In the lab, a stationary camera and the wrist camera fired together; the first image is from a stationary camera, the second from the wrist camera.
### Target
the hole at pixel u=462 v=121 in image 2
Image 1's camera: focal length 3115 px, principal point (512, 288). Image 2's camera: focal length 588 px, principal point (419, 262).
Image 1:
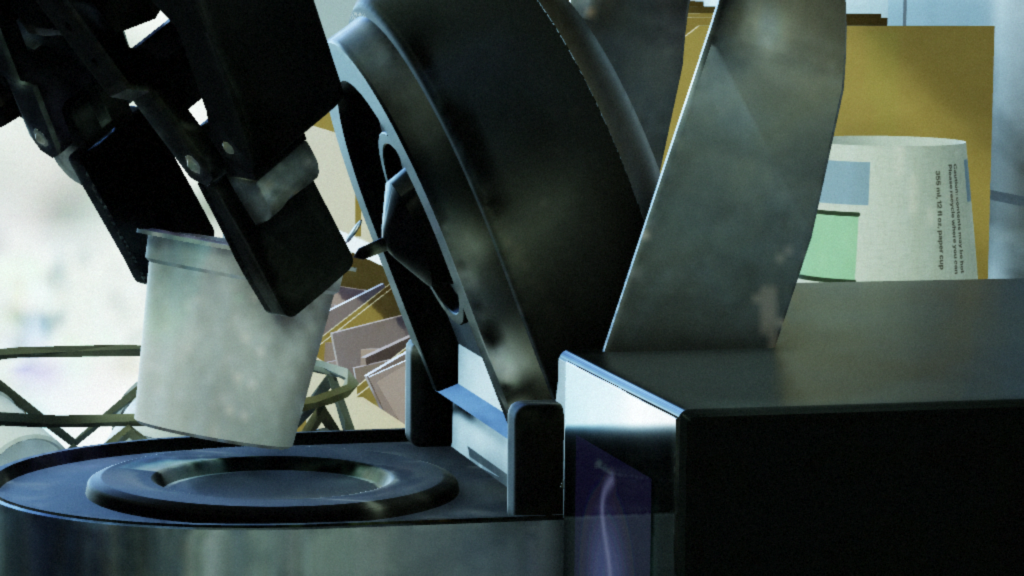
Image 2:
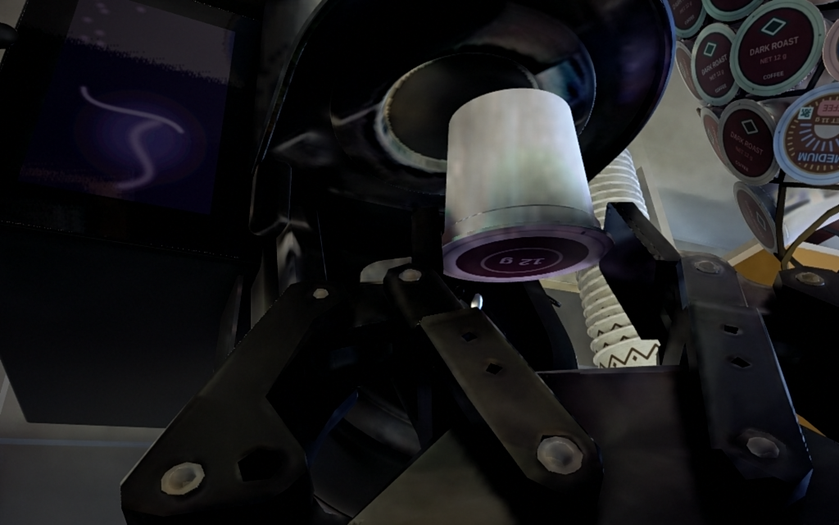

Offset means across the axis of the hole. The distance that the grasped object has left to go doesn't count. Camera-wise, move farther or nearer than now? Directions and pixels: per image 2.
Farther
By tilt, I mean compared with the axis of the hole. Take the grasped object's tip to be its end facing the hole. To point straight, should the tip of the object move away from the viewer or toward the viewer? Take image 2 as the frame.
away
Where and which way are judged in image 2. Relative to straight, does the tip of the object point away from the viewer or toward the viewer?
toward
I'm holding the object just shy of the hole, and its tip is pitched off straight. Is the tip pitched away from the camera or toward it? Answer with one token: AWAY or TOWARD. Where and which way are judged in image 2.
TOWARD
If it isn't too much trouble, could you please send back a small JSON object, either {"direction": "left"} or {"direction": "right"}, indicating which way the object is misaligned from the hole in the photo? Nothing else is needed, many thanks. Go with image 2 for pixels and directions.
{"direction": "right"}
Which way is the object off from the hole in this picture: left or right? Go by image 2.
right
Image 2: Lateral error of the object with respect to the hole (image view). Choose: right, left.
Right
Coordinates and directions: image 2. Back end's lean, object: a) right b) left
b
